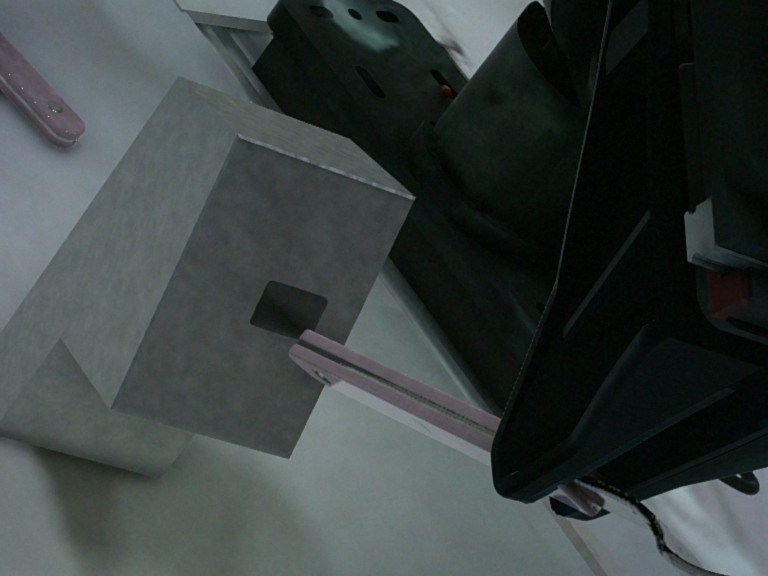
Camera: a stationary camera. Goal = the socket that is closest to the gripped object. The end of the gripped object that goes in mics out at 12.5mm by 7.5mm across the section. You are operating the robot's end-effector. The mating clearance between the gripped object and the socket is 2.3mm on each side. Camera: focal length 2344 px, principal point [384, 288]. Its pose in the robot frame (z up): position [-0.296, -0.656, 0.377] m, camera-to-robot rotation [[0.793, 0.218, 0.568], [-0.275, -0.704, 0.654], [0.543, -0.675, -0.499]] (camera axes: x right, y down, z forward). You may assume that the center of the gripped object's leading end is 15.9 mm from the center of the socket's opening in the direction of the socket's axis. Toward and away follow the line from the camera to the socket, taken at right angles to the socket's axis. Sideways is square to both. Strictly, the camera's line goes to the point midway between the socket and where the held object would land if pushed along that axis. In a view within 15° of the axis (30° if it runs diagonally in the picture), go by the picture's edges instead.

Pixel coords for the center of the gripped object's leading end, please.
[307, 352]
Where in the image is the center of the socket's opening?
[289, 311]
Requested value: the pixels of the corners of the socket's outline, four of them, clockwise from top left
[269, 278], [329, 298], [308, 343], [247, 324]
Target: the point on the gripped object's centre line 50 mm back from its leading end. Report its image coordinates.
[413, 404]
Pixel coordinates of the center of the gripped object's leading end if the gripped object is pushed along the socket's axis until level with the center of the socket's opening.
[282, 324]
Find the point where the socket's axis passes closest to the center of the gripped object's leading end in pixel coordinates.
[314, 339]
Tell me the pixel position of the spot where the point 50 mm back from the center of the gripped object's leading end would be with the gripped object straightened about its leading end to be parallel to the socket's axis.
[394, 449]
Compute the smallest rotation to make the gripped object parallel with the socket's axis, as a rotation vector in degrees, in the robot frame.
[12, -1, 0]
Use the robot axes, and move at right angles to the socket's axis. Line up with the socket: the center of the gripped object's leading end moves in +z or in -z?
+z
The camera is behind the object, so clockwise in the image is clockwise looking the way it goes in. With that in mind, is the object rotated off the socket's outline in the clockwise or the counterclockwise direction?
It's rotated off in the clockwise direction.
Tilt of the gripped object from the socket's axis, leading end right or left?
Left
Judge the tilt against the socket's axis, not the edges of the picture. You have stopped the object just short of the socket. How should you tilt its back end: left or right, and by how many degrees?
Left, 11°
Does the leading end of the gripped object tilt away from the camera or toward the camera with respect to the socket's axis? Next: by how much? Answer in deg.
Away, 5°
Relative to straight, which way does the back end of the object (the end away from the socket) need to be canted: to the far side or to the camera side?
Far side
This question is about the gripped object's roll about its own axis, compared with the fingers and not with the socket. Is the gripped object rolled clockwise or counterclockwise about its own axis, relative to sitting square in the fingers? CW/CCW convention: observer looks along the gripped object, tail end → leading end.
Clockwise
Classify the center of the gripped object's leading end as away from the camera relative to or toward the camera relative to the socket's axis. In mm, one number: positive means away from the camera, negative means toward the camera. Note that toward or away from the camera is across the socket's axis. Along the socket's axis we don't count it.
1.4
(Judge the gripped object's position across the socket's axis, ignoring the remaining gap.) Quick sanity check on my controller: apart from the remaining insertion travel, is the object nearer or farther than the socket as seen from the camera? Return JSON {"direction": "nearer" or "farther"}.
{"direction": "farther"}
